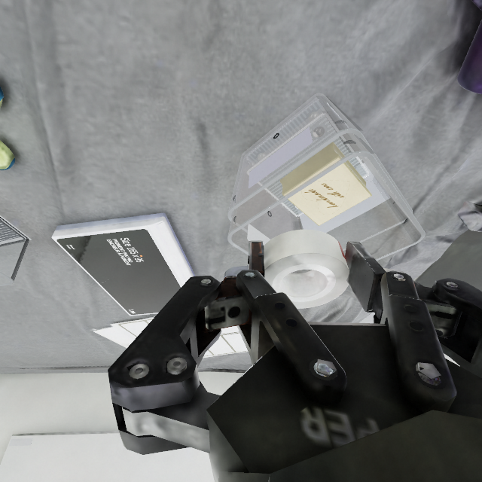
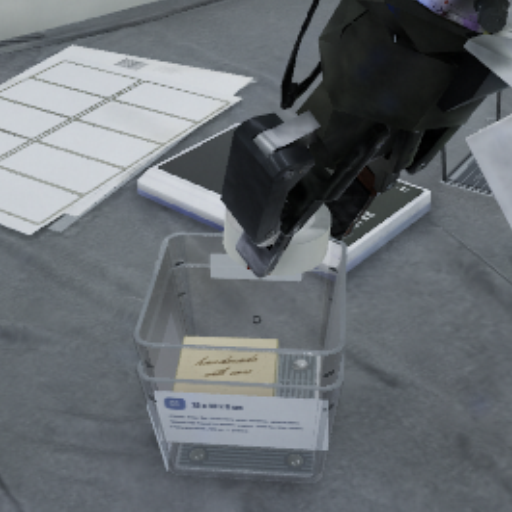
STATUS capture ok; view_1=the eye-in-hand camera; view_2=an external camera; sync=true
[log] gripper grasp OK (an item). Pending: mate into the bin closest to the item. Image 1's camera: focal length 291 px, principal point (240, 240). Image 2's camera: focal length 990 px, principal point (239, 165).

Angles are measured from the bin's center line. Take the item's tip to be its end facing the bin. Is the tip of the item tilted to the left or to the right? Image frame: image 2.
The tip is tilted to the left.

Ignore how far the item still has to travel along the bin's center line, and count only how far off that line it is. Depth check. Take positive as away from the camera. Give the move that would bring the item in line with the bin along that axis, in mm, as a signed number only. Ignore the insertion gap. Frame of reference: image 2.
-15

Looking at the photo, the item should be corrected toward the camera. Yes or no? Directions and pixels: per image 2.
Yes

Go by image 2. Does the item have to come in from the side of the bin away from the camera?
Yes

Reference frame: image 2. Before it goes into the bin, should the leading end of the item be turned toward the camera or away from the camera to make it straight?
toward

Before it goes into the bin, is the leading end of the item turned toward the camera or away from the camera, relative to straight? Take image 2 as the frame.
away

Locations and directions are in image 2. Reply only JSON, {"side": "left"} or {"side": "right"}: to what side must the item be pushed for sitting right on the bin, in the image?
{"side": "left"}
